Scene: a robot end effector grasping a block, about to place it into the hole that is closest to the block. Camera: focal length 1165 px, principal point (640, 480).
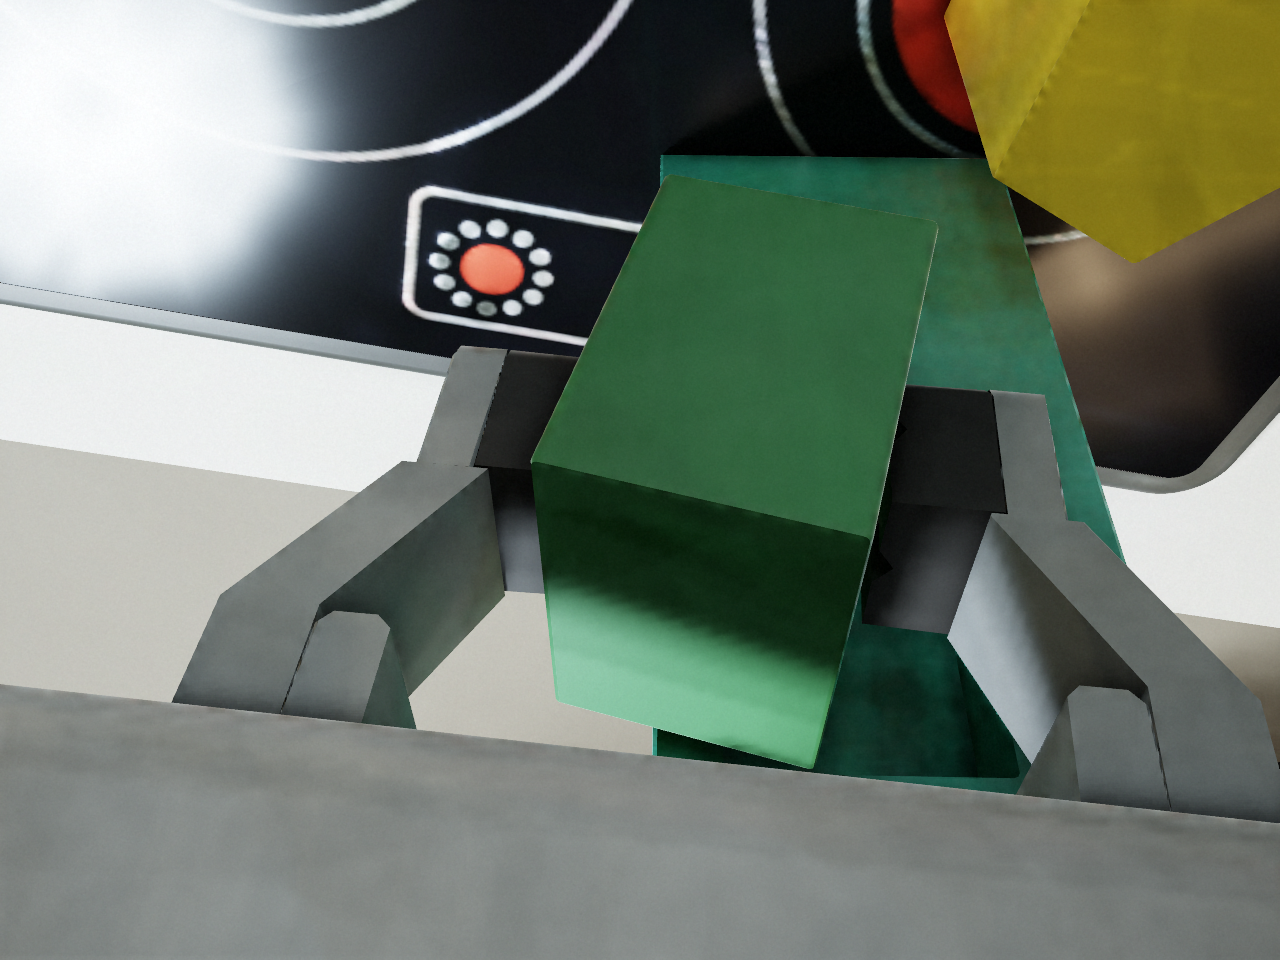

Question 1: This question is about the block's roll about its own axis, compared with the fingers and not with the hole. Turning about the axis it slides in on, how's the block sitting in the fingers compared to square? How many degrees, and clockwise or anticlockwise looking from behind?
10 degrees clockwise
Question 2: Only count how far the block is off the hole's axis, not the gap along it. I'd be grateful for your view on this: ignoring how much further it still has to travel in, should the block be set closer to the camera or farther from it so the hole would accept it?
farther
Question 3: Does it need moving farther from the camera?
Yes.
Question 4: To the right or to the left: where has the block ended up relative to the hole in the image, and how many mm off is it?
To the left, 13.5 mm
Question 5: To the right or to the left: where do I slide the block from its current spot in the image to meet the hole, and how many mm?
To the right, 13.5 mm
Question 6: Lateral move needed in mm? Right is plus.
13.5 mm
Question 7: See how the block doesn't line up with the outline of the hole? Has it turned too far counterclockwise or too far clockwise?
clockwise
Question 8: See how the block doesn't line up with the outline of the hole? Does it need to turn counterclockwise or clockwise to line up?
counterclockwise
